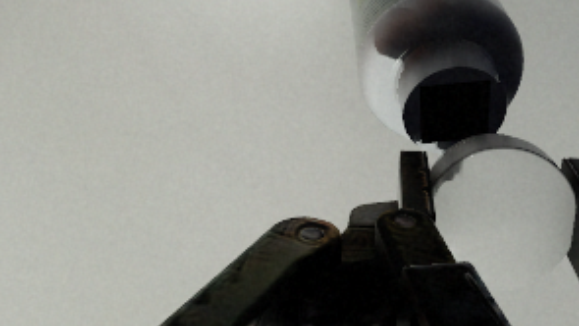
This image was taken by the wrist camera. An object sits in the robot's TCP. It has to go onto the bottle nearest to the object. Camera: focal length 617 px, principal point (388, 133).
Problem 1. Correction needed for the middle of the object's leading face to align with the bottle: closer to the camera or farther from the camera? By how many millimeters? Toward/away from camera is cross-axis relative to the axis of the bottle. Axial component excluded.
Closer, 10.6 mm

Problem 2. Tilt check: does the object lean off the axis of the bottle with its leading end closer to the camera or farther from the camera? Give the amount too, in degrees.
Farther, 21°

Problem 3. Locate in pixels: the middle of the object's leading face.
(489, 196)

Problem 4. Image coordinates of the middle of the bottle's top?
(455, 112)

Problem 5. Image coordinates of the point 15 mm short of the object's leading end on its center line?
(498, 219)

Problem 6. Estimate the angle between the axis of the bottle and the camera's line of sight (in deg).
36°

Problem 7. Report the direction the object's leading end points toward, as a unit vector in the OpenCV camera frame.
[0.00, -0.27, 0.96]

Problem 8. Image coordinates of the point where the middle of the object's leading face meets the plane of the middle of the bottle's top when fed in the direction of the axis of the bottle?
(468, 137)

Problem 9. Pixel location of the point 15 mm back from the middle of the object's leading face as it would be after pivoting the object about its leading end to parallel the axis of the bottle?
(502, 236)
